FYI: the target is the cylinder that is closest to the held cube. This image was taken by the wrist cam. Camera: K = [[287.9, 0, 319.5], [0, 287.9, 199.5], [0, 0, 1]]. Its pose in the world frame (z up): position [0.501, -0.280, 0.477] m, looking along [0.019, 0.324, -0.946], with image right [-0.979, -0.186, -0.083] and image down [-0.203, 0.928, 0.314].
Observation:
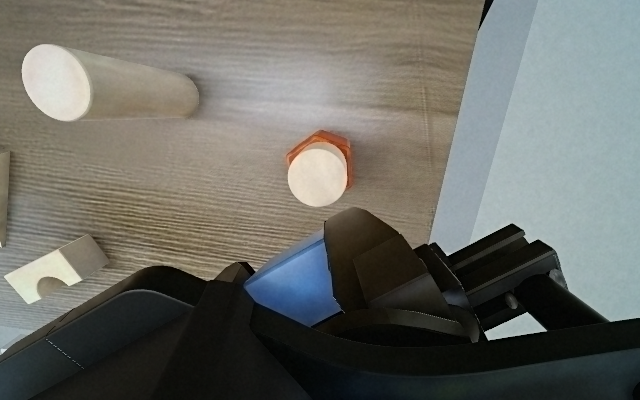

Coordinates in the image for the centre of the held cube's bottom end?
(318, 272)
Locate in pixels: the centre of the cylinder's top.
(317, 178)
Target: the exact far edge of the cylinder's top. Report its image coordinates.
(310, 206)
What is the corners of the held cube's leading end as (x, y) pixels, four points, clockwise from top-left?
(268, 259), (333, 222), (370, 285), (304, 320)
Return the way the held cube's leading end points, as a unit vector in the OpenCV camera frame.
[0.11, -0.06, 0.99]
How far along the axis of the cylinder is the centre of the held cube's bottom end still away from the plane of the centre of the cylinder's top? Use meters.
0.0369 m
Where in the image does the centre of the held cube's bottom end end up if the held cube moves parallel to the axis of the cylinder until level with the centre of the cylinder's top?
(324, 232)
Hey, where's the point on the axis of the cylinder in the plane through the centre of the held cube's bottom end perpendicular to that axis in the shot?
(307, 204)
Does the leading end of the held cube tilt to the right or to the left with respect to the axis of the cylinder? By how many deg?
5° right
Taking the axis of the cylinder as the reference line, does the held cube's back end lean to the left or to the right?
left
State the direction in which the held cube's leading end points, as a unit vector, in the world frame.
[-0.08, 0.24, -0.97]
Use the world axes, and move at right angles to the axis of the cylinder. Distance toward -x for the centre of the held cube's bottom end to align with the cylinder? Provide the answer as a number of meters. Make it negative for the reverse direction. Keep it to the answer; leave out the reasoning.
-0.0090
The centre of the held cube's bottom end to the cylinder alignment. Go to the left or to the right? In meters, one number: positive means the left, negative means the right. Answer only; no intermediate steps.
0.0098
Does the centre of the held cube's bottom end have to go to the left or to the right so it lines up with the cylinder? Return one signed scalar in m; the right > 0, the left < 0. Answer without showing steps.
-0.0098
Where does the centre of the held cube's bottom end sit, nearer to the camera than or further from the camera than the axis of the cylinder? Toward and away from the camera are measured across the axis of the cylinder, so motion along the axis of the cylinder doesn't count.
further
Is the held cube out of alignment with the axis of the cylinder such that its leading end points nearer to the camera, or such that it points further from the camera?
further
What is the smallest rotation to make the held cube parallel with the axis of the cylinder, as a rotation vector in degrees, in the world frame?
[-14, -4, 0]
